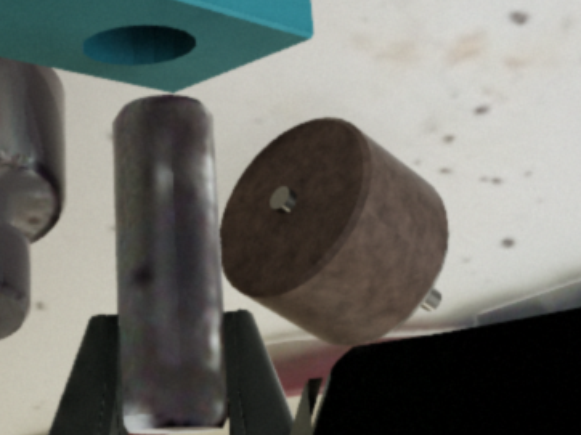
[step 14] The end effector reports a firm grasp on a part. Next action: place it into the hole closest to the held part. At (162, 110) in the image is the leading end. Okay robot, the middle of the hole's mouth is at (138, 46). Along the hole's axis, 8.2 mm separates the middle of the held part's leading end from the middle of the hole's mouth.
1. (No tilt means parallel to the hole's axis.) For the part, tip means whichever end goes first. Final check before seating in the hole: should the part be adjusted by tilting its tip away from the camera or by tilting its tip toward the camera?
It should be adjusted by tilting its tip 5° toward the camera.
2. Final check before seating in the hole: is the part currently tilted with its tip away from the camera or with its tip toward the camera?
It is tilted with its tip 5° away from the camera.
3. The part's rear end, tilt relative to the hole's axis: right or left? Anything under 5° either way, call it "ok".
ok
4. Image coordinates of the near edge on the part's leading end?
(162, 91)
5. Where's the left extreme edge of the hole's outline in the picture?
(80, 49)
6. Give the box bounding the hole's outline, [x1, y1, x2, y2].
[81, 25, 195, 65]
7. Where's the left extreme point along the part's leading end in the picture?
(112, 112)
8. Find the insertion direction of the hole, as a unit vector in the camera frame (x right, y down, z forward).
[-0.05, -0.97, 0.22]
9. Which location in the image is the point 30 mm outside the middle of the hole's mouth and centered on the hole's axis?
(151, 292)
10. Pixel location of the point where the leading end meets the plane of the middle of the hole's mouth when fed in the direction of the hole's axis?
(159, 46)
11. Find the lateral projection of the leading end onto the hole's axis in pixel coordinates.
(142, 110)
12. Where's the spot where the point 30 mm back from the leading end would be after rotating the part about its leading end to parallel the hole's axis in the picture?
(177, 363)
